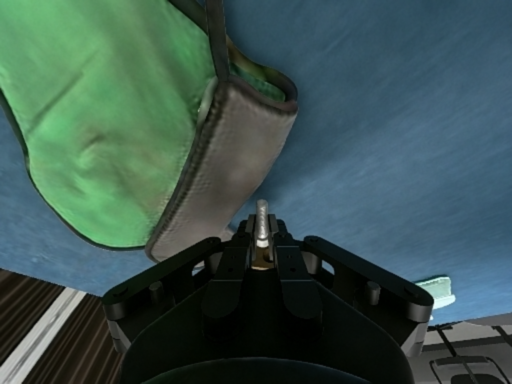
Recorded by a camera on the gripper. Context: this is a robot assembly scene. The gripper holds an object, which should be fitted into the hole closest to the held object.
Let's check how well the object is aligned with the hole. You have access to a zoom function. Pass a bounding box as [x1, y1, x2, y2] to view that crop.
[210, 180, 310, 280]
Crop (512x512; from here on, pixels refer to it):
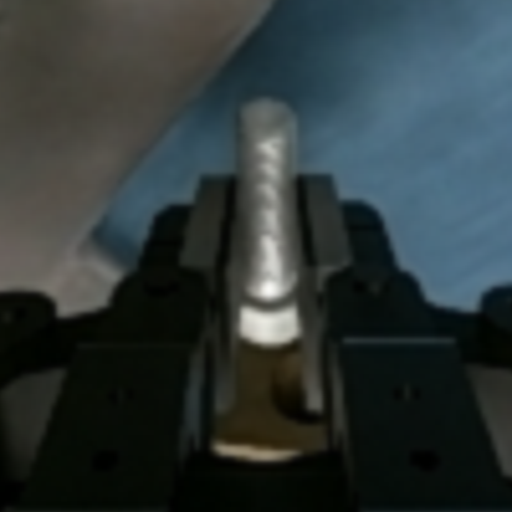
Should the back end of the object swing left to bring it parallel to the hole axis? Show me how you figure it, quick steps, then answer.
Leading end at (269,312)
30 mm back along its center line: (266,201)
If it were straight, that would be at (245,207)
The difference has a component of 22.1 px right
At about 5.86 px/mm, that's 22.1 / 5.86 = 3.8 mm
Its back end leans asin(3.8 / 30) = 7° that way, so its leading end points left
Final answer: Yes
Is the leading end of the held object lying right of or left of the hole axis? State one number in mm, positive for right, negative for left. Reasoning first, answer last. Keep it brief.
Leading end at (269,312), hole at (309,385)
Gap along the axis ≈ 22.1 mm
Pushed straight in, it lands at (283,376)
Its miss has a component of 23.8 px left
Scale that way ≈ 4.89 px/mm
Offset = 23.8 / 4.89 = 4.9 mm
Final answer: -4.9
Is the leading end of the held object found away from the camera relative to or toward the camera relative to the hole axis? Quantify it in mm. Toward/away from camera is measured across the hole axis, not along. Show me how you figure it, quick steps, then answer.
Leading end at (269,312), hole at (309,385)
Gap along the axis ≈ 22.1 mm
Pushed straight in, it lands at (283,376)
Its miss has a component of 14.3 px away from the camera
Scale that way ≈ 4.4 px/mm
Offset = 14.3 / 4.4 = 3.2 mm
Final answer: Away, 3.2 mm
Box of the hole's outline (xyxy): [269, 349, 351, 424]
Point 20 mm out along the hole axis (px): (298,328)
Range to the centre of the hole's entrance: 19.7 cm
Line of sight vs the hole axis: 32°
